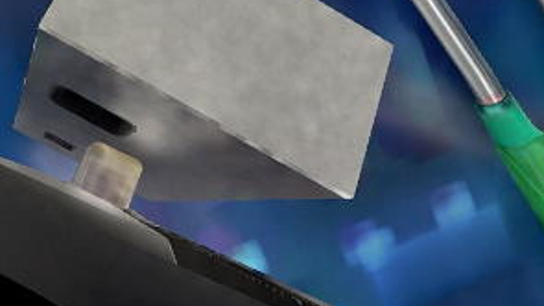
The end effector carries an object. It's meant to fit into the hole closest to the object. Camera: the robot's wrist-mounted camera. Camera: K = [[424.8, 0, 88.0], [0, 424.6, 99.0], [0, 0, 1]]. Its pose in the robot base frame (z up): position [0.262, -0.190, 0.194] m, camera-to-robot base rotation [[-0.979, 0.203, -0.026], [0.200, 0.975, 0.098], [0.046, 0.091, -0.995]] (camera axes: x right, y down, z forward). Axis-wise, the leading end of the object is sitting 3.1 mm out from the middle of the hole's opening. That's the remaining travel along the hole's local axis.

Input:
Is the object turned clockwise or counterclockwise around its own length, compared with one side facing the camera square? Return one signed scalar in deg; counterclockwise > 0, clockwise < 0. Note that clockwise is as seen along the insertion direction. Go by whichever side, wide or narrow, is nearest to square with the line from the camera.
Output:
-13
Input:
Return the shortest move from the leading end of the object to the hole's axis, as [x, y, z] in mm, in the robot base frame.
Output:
[6.4, -10.3, 9.5]
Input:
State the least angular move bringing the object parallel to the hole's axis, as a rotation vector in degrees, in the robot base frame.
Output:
[-3, 4, -3]
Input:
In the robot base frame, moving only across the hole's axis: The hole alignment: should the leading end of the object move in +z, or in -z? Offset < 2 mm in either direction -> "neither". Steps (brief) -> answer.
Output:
Move right ≈ -9.8 mm, along [-0.79, 0.60, 0.15]
Move away from the camera ≈ -11.9 mm, along [0.11, 0.38, -0.92]
z: -9.8 × 0.15 + -11.9 × -0.92 = 9.5 mm
Answer: +z
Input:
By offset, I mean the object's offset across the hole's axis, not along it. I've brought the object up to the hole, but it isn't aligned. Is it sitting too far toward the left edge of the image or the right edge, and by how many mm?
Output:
The right edge, 9.8 mm
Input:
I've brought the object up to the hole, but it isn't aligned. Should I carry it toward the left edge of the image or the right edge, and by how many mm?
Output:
The left edge, 9.8 mm
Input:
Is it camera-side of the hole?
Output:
No.
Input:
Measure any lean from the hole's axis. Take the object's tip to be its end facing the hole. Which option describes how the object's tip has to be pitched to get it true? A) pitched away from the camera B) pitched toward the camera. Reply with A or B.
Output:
B
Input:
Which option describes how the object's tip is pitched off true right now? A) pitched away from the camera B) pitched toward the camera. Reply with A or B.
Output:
A
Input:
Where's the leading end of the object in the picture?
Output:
(115, 152)
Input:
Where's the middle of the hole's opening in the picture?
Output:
(90, 112)
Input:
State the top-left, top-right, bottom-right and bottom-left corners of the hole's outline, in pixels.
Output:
(58, 83), (137, 126), (117, 137), (49, 100)
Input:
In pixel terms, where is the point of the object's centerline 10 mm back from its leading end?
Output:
(101, 189)
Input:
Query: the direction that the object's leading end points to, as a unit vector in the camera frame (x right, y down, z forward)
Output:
[0.37, -0.85, 0.38]
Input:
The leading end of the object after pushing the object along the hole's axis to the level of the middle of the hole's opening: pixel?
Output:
(120, 142)
